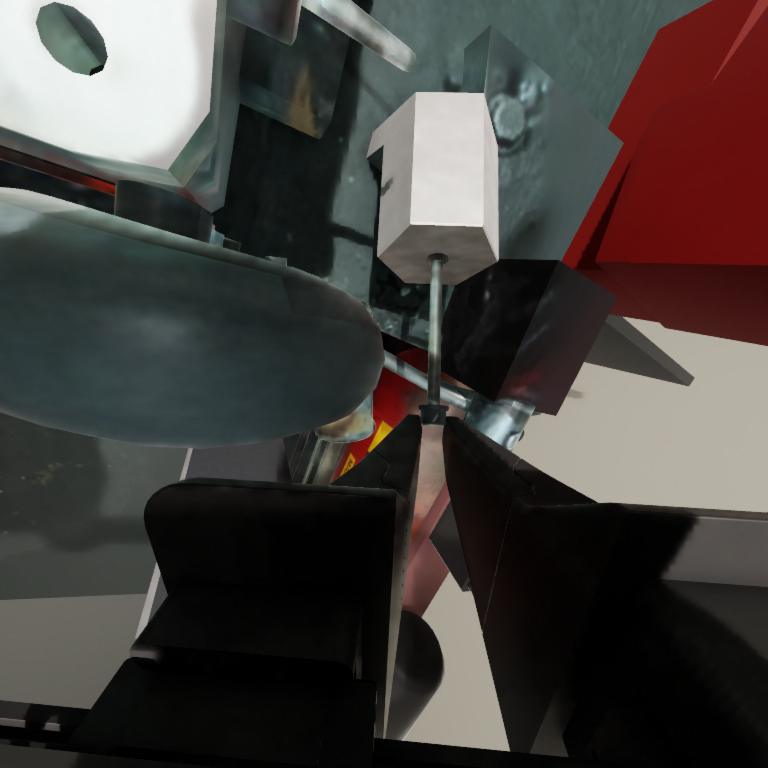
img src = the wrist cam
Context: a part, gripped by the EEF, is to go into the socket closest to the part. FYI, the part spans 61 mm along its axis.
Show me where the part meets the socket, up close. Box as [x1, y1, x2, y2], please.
[380, 200, 510, 330]
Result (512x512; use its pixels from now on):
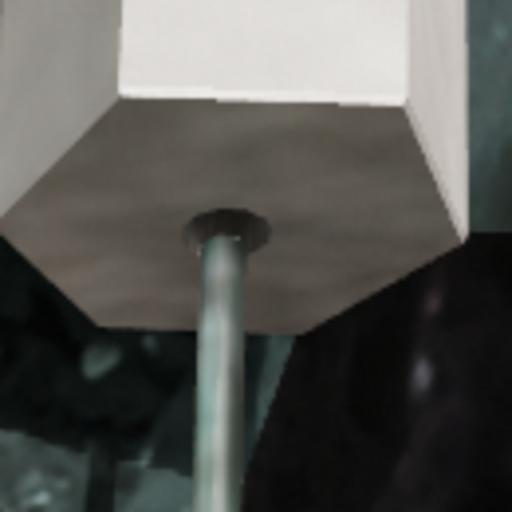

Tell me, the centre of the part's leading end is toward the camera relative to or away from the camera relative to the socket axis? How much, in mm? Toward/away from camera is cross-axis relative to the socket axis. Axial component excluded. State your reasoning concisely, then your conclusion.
Leading end at [223, 244], socket at [225, 234]
Gap along the axis ≈ 1.2 mm
Pushed straight in, it lands at [223, 233]
Its miss has a component of 1.3 px toward the camera
Scale that way ≈ 5.82 px/mm
Offset = 1.3 / 5.82 = 0.2 mm
Final answer: toward, 0.2 mm

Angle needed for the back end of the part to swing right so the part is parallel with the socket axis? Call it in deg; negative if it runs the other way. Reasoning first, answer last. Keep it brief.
Leading end at [223, 244]
20 mm back along its center line: [218, 441]
If it were straight, that would be at [217, 445]
The difference has a component of 1.1 px right
At about 11.01 px/mm, that's 1.1 / 11.01 = 0.1 mm
Its back end leans asin(0.1 / 20) = 0° that way
Final answer: 0

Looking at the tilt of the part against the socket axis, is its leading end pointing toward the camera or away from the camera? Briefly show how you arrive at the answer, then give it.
If it were straight, the part would be seen about 60° from end-on
It's seen about 57° from end-on
Its back end leans 60 - 57 = 3° toward the camera, so its leading end points away from the camera
Final answer: away
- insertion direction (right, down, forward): [0.05, -0.99, 0.15]
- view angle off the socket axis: 59°
